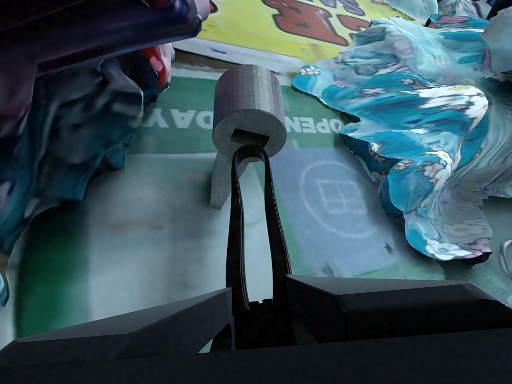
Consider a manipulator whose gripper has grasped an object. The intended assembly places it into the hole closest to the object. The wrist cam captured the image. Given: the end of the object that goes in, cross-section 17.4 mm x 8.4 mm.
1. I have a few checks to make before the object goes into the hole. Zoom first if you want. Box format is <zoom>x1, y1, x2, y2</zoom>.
<zoom>150, 100, 350, 300</zoom>
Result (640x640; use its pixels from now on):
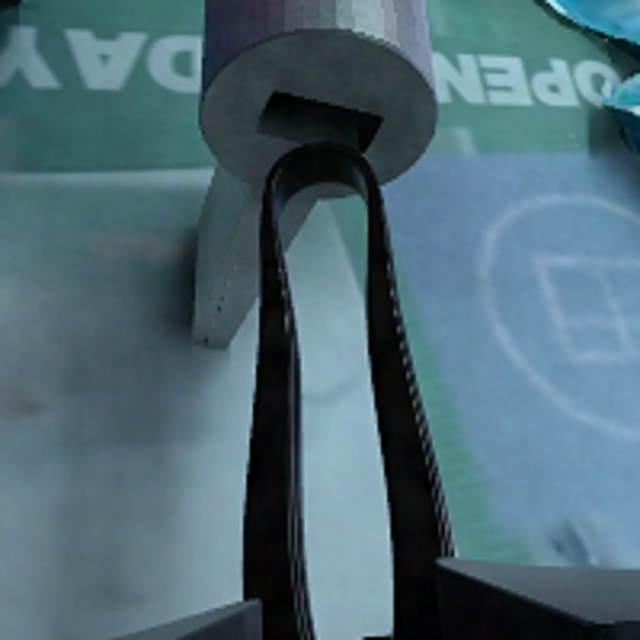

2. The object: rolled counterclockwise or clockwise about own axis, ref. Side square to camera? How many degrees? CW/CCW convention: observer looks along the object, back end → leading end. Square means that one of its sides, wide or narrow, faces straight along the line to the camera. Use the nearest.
Counterclockwise, 2.8 degrees

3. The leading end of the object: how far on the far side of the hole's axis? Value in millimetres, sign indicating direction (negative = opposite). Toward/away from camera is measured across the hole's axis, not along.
-4

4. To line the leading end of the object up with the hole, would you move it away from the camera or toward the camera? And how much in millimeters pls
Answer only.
Away, 4 mm

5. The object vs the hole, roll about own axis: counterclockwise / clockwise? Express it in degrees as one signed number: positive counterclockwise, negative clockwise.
24.9

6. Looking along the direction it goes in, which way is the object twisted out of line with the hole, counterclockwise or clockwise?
It's twisted 24.9° counterclockwise out of line.

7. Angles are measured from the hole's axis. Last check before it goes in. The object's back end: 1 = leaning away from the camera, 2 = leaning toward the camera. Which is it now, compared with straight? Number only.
1

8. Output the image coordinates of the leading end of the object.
(319, 158)

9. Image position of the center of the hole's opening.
(319, 124)

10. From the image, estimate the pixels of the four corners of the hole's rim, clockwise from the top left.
(271, 89), (385, 117), (363, 156), (253, 132)

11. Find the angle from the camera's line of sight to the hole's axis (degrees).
45.8 degrees

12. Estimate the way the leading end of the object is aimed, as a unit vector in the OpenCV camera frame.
[-0.07, -0.85, 0.53]

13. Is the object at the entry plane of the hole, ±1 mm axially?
No

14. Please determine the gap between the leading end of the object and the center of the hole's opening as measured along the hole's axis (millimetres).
11 mm

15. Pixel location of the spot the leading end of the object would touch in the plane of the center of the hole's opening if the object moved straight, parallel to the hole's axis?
(317, 106)

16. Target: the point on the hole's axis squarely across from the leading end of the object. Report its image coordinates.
(321, 176)
